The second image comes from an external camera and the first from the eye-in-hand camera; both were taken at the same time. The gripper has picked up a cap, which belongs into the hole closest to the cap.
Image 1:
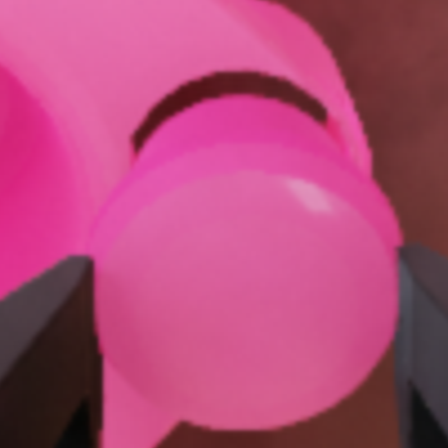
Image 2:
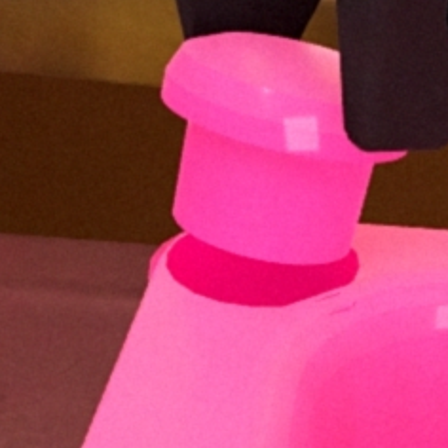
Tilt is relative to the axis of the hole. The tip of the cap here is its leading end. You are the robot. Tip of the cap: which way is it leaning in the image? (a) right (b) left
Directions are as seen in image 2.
b
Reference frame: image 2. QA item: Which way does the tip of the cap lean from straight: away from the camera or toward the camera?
The tip leans 7° toward the camera.
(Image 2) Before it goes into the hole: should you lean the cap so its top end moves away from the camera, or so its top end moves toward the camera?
toward
